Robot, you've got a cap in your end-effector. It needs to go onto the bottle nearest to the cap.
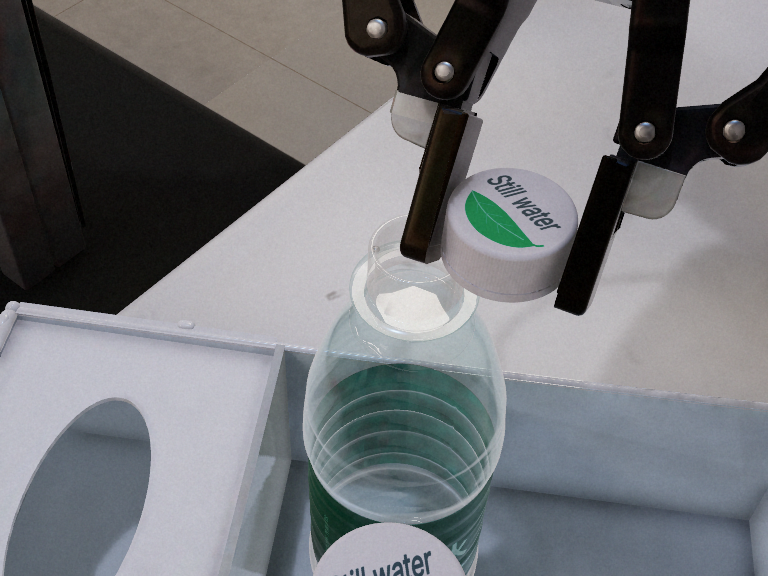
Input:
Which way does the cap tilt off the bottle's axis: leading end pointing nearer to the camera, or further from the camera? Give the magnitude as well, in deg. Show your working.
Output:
If it were straight, the cap would be seen about 43° from end-on
It's seen about 44° from end-on
Its rear end leans 44 - 43 = 1° further from the camera, so its leading end points nearer to the camera
Answer: 1° nearer
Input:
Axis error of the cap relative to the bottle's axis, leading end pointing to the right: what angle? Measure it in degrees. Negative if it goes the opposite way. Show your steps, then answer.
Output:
Leading end at (505, 253)
10 mm back along its center line: (510, 225)
If it were straight, that would be at (510, 226)
The difference has a component of 0.2 px to the left
At about 4.12 px/mm, that's 0.2 / 4.12 = 0.0 mm
Its rear end leans asin(0.0 / 10) = 0° that way
Answer: 0
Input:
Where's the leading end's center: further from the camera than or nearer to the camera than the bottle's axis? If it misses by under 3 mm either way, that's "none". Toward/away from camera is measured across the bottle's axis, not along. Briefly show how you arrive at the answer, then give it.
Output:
Leading end at (505, 253), bottle at (417, 247)
Gap along the axis ≈ 2.7 mm
Pushed straight on, it lands at (504, 260)
Its miss has a component of 2.4 px nearer to the camera
Scale that way ≈ 2.89 px/mm
Offset = 2.4 / 2.89 = 0.8 mm
Answer: none
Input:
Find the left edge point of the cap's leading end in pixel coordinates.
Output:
(440, 245)
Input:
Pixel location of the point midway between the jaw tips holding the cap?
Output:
(493, 282)
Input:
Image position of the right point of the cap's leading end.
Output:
(571, 261)
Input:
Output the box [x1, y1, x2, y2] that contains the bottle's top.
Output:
[368, 212, 467, 285]
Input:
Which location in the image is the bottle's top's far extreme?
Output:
(423, 212)
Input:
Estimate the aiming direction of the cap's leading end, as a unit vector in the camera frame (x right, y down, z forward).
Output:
[-0.03, 0.66, 0.75]
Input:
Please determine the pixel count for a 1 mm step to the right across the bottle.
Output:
3.9
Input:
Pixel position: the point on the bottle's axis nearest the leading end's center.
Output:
(418, 240)
